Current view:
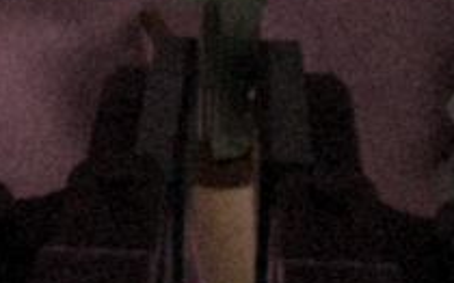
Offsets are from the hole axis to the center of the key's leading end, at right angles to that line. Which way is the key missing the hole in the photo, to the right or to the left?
It's missing it to the left.
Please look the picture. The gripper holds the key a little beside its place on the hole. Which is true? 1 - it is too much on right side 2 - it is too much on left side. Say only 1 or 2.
2
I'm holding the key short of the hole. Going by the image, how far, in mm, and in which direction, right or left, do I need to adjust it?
0.9 mm, right
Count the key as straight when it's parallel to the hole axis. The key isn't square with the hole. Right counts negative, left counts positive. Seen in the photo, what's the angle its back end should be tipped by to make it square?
7.4°
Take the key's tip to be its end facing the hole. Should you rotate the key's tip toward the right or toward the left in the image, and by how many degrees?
Toward the right, 7.4°
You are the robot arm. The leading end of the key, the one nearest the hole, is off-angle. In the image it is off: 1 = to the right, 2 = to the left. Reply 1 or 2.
2
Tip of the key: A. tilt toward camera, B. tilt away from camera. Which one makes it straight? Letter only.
A
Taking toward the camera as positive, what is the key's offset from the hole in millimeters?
3.4 mm
